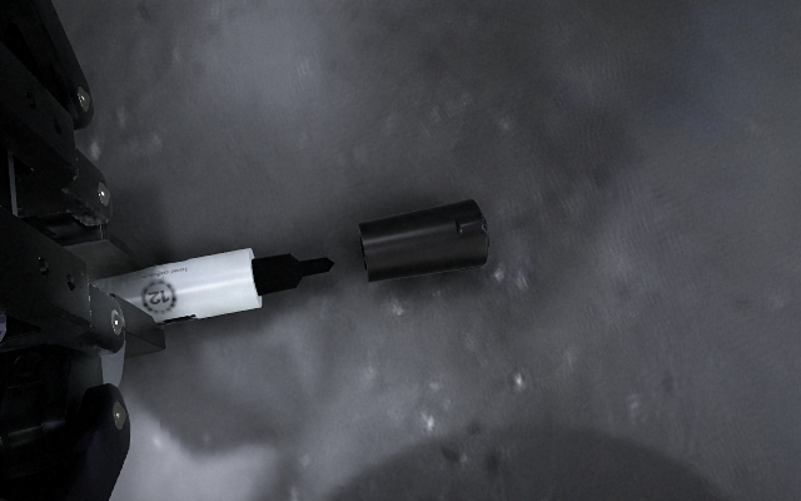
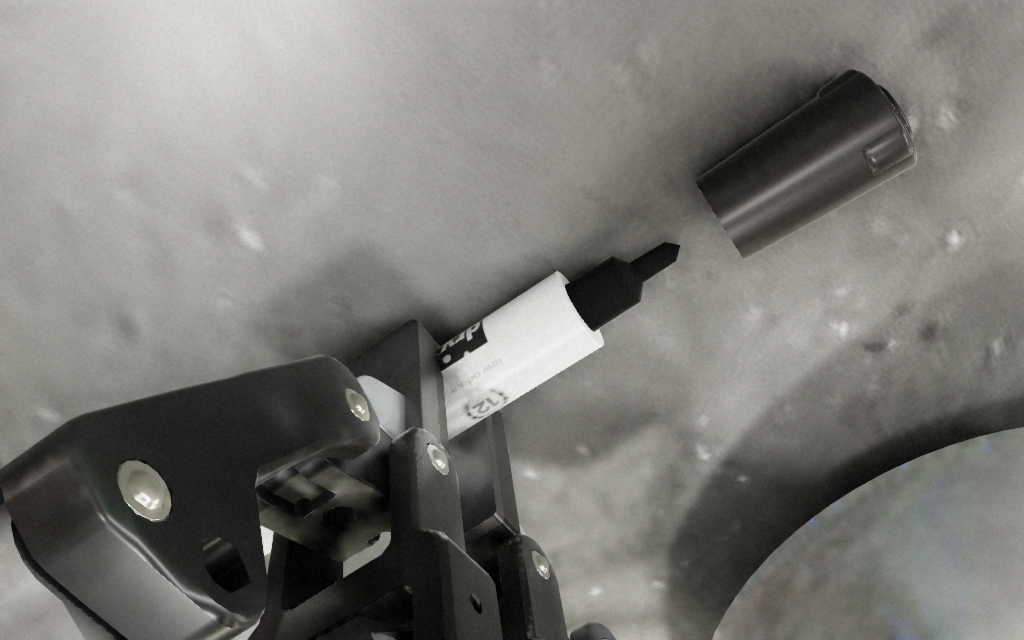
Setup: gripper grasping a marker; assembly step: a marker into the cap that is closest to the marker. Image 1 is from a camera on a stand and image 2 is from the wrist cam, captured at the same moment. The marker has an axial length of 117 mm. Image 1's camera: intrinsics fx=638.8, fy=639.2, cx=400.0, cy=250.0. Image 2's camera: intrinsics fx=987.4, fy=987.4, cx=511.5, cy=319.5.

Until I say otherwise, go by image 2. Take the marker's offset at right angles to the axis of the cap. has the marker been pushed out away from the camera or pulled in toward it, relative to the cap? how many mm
pushed out away from the camera, 2 mm
